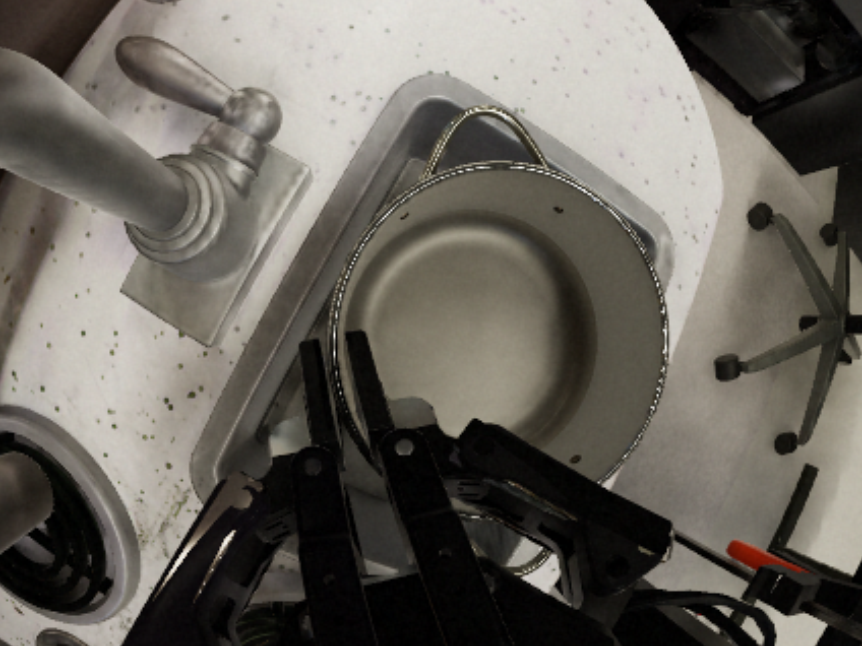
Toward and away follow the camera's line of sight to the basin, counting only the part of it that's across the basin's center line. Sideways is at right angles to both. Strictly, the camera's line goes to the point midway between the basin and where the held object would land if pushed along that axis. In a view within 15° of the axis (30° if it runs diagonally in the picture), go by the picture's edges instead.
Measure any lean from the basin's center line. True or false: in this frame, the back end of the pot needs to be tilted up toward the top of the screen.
False
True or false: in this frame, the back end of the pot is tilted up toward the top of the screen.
True
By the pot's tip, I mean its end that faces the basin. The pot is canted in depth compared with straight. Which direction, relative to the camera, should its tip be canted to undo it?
Toward the camera
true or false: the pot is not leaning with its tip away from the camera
false
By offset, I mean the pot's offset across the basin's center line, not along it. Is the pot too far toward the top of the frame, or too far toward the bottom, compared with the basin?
Too far toward the top
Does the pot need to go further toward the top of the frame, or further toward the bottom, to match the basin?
Further toward the bottom
